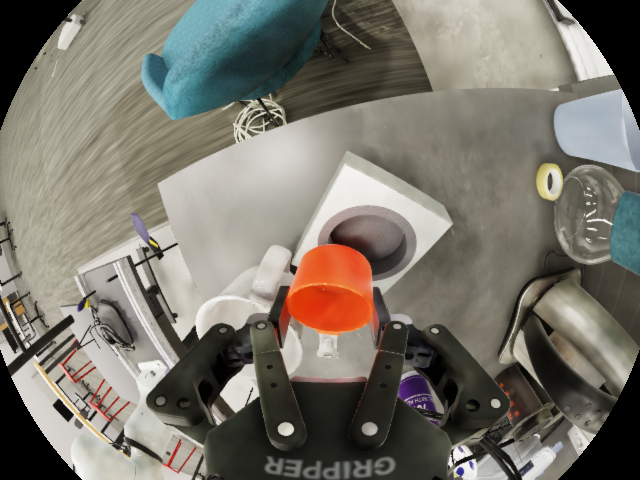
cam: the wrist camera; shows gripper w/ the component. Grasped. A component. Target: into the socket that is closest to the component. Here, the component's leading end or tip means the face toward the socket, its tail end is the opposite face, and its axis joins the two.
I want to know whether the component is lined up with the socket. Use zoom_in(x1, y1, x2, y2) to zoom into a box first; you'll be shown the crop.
zoom_in(210, 130, 450, 370)
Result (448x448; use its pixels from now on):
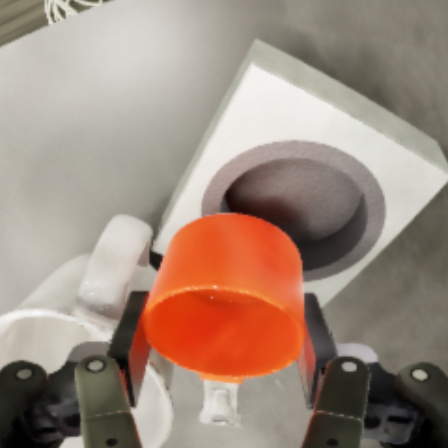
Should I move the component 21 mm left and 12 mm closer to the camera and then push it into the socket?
No. That move goes the wrong way. Shift the component 21 mm right and 12 mm closer to the camera. Then guide it straight in.
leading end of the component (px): [233, 261]
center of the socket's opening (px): [293, 221]
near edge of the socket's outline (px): [300, 158]
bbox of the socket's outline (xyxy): [218, 157, 367, 272]
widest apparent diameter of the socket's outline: 149 px
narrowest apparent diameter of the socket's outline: 114 px
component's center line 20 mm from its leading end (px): [227, 303]
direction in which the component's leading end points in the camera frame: [0.15, -0.63, 0.76]
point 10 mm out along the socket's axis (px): [293, 239]
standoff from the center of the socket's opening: 11 mm
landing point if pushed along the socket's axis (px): [236, 241]
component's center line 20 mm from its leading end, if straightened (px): [228, 303]
